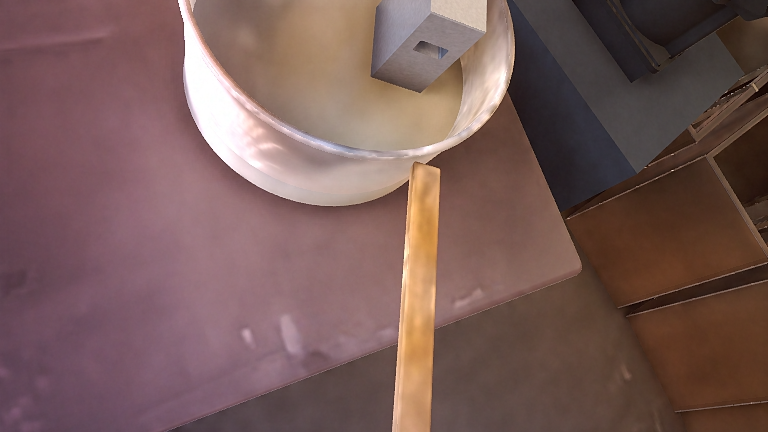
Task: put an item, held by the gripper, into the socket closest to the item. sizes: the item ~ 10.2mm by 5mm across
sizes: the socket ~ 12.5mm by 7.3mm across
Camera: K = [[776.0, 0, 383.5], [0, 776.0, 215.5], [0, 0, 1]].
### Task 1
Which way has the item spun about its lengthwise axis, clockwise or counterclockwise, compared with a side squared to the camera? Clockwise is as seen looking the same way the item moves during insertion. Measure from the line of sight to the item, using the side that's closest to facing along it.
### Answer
clockwise
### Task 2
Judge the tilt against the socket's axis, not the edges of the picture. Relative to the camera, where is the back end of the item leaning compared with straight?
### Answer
Toward the camera
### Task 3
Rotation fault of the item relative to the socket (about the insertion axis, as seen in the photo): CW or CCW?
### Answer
CCW
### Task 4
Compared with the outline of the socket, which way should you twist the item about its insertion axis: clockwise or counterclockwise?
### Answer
Twist it clockwise.
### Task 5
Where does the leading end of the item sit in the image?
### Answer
(425, 168)
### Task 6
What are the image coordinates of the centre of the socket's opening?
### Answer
(430, 50)
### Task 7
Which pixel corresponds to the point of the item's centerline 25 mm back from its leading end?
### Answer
(422, 226)
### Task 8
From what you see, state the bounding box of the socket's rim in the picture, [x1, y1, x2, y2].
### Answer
[411, 40, 449, 59]
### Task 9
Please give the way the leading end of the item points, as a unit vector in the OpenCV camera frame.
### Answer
[0.07, -0.81, 0.59]
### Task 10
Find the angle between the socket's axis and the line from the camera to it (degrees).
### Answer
55
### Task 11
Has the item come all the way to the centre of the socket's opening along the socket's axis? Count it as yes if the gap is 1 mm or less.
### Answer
no
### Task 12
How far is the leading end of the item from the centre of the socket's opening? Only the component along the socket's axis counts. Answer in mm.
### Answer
50.6 mm
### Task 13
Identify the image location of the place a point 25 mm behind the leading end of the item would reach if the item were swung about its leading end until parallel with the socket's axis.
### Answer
(422, 234)
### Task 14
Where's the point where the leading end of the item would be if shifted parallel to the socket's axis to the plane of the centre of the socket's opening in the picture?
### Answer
(431, 47)
